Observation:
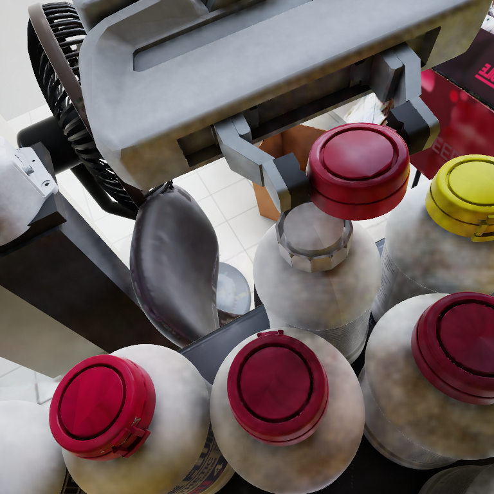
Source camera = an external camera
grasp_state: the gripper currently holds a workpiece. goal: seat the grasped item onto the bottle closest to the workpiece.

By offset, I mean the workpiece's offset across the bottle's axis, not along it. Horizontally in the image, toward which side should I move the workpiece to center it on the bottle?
The left.

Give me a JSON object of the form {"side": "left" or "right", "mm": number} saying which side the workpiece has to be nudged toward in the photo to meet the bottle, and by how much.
{"side": "left", "mm": 20.2}

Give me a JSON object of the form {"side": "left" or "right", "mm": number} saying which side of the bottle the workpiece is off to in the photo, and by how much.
{"side": "right", "mm": 20.2}

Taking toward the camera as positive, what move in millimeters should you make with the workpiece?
5.7 mm

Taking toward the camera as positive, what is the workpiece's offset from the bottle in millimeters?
-5.7 mm
